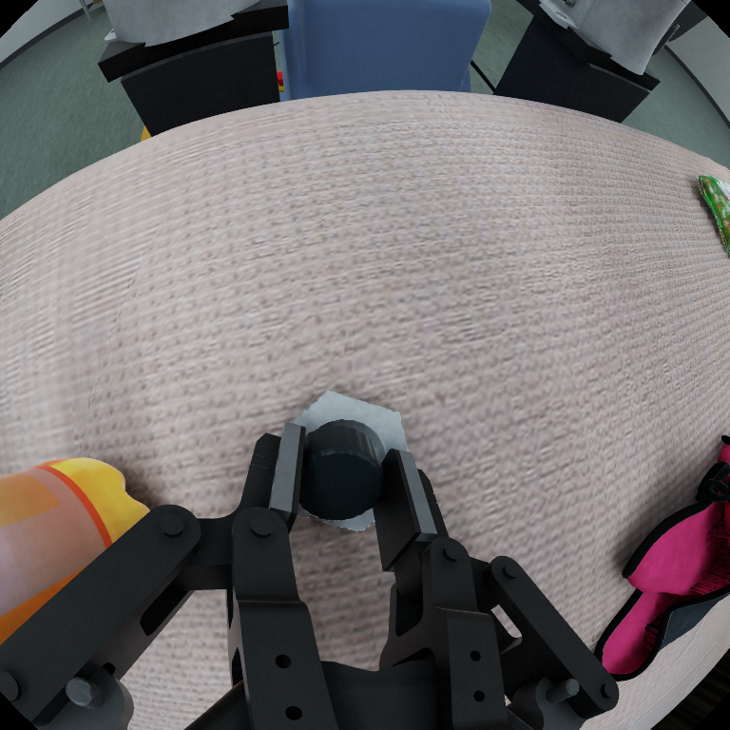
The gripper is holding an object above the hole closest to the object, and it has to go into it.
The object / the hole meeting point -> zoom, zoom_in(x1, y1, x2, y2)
zoom_in(270, 370, 440, 540)
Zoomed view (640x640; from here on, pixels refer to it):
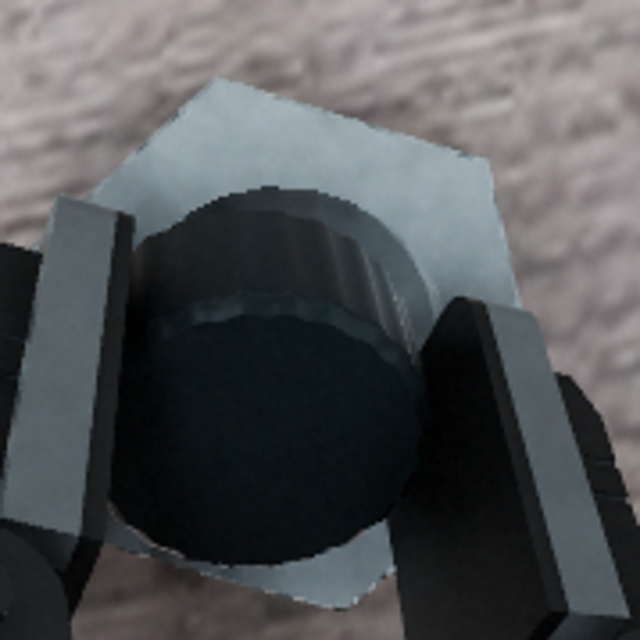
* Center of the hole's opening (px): (281, 355)
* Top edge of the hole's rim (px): (280, 186)
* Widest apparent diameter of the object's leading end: 329 px
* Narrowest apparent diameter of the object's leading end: 269 px
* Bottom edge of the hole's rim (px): (282, 517)
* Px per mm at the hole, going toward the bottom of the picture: 9.6
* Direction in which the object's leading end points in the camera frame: [-0.14, -0.30, 0.94]

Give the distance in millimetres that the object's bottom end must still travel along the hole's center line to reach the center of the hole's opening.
Hard to tell from nearly end-on: about 1 to 16 mm. A side view would settle it.
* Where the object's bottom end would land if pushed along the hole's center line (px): (245, 340)

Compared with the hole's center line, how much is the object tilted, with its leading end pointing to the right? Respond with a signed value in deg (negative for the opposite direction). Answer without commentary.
-3

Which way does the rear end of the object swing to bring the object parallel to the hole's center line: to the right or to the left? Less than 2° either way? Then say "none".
Left

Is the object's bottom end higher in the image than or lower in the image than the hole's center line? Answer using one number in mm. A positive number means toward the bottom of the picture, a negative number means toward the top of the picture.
-1.6

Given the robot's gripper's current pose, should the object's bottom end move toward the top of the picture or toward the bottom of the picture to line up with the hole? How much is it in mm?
Down, 1.6 mm

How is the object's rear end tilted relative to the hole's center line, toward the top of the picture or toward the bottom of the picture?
Down
